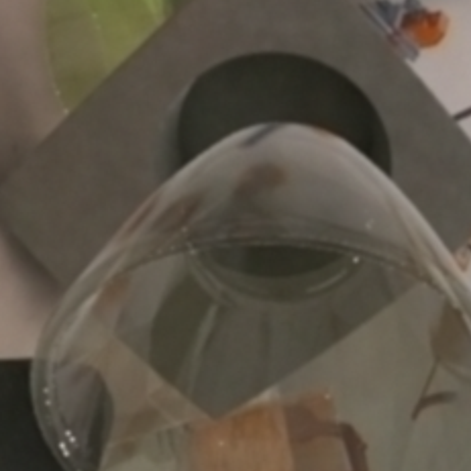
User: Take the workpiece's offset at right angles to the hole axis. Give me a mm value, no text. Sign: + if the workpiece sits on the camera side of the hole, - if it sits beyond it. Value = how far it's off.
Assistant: -6.8
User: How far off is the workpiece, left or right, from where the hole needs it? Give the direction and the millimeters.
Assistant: 3.7 mm right
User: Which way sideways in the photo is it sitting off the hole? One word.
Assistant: right
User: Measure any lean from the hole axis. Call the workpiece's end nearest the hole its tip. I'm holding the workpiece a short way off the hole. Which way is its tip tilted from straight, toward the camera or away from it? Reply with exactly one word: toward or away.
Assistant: toward
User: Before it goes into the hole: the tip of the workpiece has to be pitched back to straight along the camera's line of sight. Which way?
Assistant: Away from the lens
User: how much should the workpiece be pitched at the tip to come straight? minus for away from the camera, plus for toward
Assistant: -3°
